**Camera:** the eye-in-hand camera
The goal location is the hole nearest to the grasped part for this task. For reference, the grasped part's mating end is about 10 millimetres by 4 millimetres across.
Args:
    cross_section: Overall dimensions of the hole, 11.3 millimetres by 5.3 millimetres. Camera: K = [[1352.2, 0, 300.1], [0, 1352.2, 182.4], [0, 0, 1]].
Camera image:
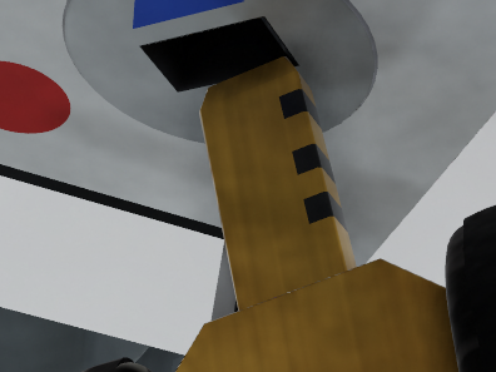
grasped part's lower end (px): (249,75)
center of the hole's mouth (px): (219,55)
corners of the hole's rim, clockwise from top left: (148,48), (261,22), (290,62), (180,87)
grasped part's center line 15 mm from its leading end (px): (280,210)
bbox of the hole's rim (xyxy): [148, 22, 290, 87]
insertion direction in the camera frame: [0.11, -0.82, 0.56]
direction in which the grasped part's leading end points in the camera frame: [-0.20, -0.83, 0.52]
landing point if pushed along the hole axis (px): (252,56)
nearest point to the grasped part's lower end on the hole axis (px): (215,75)
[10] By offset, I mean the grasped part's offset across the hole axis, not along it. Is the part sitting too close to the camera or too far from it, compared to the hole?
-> Too close
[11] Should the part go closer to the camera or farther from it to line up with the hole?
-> Farther
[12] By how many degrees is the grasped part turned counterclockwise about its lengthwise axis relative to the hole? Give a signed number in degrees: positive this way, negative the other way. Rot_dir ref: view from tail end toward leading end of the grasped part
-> -4
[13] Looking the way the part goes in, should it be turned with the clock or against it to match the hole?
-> Against it
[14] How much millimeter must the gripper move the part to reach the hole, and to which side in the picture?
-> 3.1 mm to the left
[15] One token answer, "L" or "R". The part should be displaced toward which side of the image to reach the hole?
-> L
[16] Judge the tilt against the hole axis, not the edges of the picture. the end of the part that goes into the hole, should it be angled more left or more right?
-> right
